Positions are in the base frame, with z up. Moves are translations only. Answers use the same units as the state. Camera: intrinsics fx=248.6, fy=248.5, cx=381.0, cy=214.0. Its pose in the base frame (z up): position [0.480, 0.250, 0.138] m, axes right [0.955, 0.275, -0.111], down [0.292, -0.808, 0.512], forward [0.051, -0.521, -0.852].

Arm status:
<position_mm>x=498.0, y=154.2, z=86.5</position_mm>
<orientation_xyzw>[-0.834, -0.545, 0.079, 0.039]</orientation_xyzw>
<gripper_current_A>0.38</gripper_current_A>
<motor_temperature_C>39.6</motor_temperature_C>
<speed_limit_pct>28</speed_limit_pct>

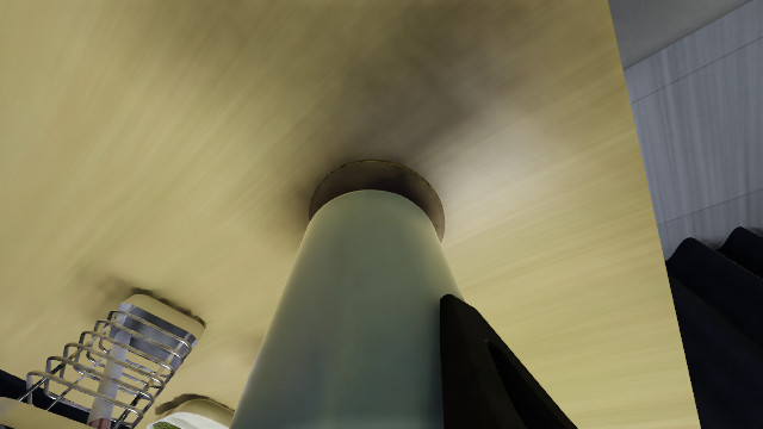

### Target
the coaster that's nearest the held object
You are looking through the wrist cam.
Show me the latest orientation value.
[-0.834, -0.545, 0.079, 0.039]
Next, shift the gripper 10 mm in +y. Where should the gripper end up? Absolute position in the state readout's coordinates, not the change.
x=498.0, y=164.2, z=86.5
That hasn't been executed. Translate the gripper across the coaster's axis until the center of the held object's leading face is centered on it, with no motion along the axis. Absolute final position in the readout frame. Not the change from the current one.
x=497.3, y=159.5, z=86.5
